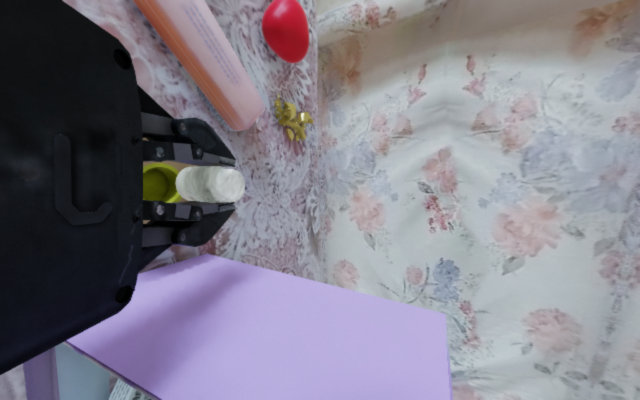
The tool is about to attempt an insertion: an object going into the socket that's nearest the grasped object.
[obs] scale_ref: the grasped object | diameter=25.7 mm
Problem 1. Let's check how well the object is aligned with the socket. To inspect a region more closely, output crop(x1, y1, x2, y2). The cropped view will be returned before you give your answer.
crop(100, 110, 250, 260)
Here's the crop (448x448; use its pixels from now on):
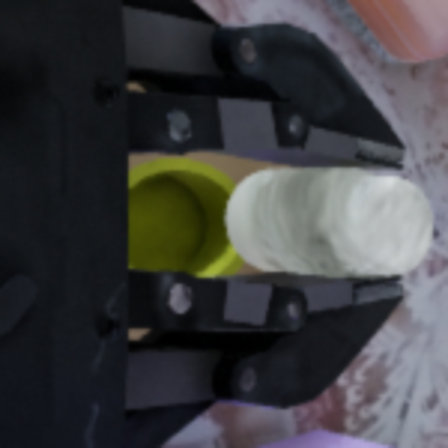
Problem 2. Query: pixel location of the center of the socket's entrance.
x=182, y=228
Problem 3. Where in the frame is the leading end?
x=275, y=220
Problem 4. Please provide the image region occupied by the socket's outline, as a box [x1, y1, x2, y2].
[113, 170, 242, 284]
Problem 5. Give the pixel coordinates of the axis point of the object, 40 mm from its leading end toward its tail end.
x=386, y=225
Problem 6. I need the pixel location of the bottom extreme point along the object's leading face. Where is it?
x=272, y=271
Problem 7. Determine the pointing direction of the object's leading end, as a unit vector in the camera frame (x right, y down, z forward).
[-0.88, -0.06, 0.47]
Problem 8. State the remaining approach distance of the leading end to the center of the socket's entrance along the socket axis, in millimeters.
25 mm
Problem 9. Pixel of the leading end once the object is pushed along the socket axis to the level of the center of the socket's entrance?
x=221, y=217
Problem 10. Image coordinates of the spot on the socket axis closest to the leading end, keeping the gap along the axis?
x=236, y=232
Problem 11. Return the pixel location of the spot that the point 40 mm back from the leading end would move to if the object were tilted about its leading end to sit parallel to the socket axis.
x=380, y=227
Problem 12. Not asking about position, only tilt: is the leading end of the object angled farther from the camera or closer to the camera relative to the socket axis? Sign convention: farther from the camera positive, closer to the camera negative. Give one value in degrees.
-2.0
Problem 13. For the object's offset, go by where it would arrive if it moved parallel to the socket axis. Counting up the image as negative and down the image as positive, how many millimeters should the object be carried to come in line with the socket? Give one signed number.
+4 mm
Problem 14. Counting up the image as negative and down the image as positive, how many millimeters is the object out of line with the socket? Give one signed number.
-4 mm
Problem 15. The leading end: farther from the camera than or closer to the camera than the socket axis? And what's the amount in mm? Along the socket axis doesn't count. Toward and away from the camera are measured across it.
Farther, 9 mm
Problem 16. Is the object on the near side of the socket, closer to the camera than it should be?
No
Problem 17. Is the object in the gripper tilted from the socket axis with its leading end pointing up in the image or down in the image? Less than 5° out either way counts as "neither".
neither
